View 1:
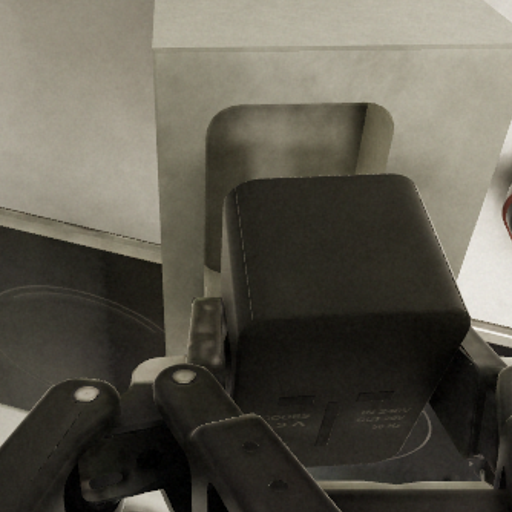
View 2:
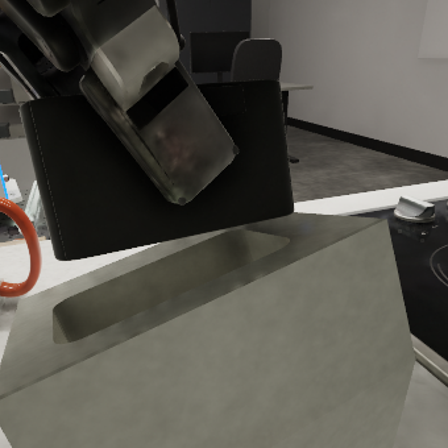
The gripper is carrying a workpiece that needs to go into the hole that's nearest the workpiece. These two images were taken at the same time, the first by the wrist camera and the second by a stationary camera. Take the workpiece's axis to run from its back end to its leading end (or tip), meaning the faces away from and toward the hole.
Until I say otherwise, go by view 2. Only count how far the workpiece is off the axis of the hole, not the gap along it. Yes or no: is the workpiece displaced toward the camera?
No
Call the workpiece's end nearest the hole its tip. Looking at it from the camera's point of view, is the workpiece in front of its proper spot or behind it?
behind
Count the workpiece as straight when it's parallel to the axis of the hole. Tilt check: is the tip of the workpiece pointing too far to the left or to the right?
left
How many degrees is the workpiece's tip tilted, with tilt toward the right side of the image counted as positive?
-10°
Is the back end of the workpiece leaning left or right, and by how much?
Right, 10°
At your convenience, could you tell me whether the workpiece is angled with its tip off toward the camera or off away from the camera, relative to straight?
Toward
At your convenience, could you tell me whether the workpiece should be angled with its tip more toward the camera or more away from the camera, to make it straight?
Away
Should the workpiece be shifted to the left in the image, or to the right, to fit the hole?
It should be shifted to the left.
